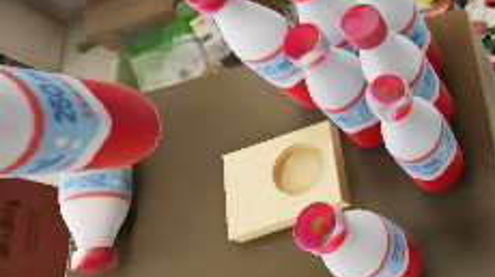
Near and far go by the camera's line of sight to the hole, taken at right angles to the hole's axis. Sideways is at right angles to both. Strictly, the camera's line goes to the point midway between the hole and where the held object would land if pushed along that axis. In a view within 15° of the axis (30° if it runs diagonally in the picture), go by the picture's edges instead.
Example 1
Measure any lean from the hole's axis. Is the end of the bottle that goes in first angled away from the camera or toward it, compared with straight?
away
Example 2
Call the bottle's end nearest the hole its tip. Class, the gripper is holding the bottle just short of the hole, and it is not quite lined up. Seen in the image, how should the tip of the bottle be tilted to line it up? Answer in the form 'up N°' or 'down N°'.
down 12°
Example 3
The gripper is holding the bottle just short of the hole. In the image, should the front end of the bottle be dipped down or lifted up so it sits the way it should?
down
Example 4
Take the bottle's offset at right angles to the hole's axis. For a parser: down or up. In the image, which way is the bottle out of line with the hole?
down
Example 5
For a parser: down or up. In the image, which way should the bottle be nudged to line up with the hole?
up
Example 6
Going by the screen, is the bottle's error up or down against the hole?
The error is down on the screen.
